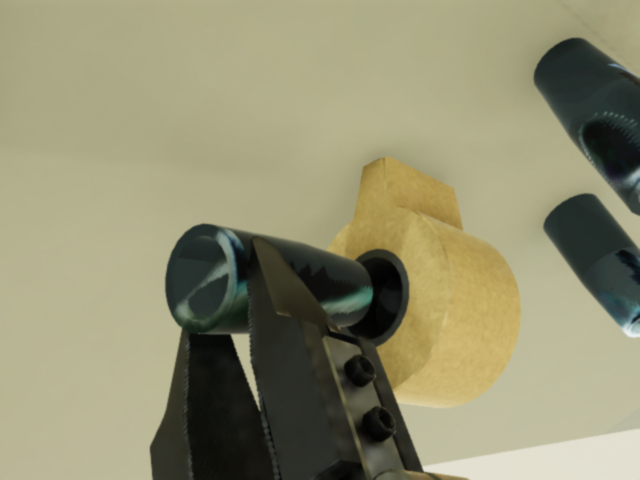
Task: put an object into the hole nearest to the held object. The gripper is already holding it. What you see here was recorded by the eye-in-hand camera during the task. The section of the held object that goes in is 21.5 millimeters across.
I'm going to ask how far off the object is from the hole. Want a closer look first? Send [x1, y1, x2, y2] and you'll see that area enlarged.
[110, 60, 480, 430]
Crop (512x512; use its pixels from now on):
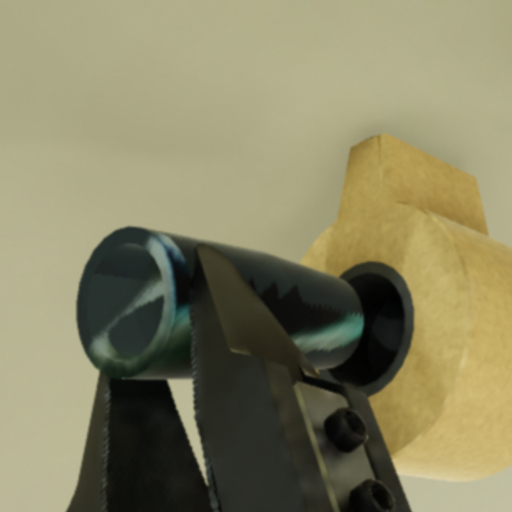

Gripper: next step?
Swing the object's tail end 6° up in the image and 11° away from the camera, pivoting on its leading end. Move the object 2.4 mm toward the camera. Then guide it straight in.

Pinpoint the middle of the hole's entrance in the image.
[360, 329]

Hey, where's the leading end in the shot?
[325, 321]

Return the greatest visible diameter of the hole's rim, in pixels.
117 px

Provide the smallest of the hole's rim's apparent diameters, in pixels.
81 px

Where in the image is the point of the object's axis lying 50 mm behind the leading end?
[133, 302]

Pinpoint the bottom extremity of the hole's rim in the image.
[345, 386]

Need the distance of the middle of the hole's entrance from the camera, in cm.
17.9 cm

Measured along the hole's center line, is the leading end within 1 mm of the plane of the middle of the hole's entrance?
no

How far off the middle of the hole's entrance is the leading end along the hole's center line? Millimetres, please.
7.8 mm

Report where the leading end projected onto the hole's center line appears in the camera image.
[333, 321]

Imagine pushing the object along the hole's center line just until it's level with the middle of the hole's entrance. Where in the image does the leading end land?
[352, 329]

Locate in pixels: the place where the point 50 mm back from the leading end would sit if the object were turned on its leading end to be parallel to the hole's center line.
[107, 261]
